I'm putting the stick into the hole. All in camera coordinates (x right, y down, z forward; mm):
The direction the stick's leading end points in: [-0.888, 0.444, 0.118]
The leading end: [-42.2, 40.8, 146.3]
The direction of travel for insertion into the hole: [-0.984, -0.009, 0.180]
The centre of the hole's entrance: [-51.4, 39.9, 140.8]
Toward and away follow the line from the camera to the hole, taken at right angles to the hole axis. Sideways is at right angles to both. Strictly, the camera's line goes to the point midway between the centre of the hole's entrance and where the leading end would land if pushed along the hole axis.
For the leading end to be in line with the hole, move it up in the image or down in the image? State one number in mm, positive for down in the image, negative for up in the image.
1.3
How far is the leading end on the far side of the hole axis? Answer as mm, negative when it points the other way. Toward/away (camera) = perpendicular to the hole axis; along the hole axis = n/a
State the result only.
7.0
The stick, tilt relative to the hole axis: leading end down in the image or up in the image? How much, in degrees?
26° down
